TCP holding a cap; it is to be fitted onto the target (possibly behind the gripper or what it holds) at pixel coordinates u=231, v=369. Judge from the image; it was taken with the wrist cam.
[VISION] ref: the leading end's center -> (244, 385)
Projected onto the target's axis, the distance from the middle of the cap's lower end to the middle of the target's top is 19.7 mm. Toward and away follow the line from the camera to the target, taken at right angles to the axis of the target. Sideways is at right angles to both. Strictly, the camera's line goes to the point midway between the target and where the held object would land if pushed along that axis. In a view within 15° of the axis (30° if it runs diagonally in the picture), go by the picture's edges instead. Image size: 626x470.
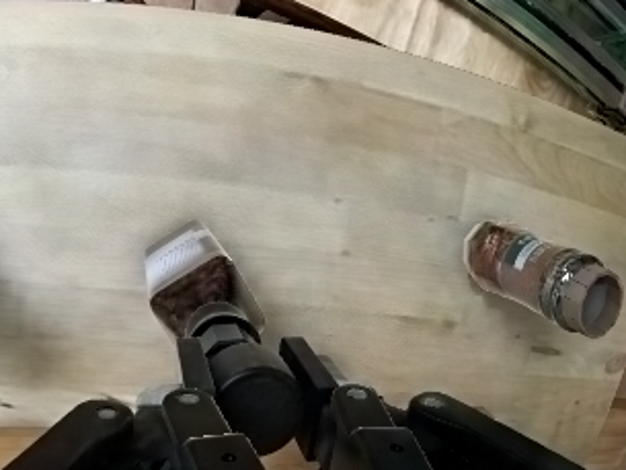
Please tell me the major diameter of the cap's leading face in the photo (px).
91

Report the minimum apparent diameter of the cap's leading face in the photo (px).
81

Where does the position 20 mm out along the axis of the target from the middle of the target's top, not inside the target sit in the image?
(243, 397)

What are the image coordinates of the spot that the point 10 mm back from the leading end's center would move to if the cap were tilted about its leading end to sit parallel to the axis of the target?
(251, 401)

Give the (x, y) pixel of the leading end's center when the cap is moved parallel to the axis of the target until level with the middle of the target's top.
(232, 358)

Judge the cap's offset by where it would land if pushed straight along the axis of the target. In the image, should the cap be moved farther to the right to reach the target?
No

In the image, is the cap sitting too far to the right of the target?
Yes

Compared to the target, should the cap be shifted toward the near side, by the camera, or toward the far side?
Toward the far side, 3.5 mm.

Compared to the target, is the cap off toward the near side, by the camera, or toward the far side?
Toward the near side, 3.5 mm.

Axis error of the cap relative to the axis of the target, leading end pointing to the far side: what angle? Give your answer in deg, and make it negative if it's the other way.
0.4

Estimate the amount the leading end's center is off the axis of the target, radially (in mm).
3.9
